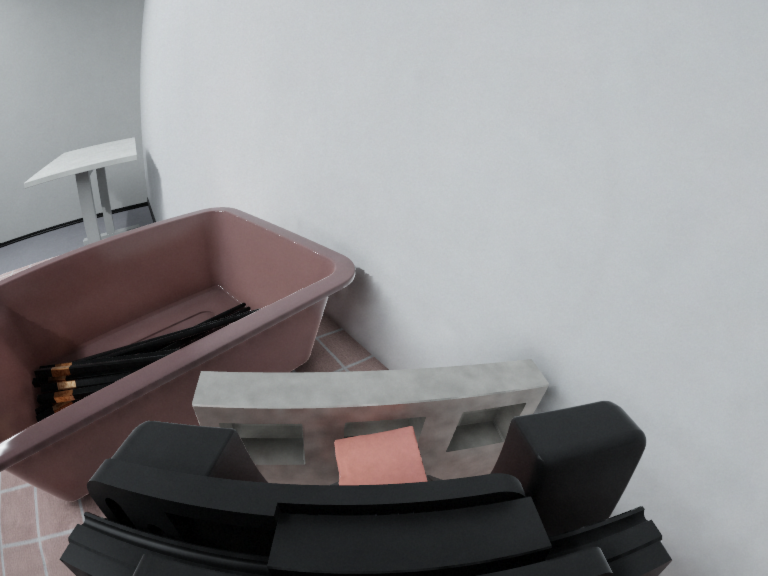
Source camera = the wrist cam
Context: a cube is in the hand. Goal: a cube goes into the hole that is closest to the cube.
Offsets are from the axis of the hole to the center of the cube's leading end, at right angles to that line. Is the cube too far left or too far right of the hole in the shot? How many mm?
Left, 3 mm

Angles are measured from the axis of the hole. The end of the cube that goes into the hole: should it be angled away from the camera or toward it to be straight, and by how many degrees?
Away from the camera, 5°

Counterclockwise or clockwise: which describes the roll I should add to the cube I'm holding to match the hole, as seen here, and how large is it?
Clockwise, 13°.

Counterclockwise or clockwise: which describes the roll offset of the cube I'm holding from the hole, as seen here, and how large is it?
Counterclockwise, 13°.

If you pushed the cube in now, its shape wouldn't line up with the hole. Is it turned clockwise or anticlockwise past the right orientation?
It's turned anticlockwise past it.

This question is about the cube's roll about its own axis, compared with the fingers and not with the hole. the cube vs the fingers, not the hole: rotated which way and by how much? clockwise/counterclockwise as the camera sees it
counterclockwise, 3°

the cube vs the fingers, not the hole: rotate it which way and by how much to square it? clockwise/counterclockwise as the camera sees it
clockwise, 3°

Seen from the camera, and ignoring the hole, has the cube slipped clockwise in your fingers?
No
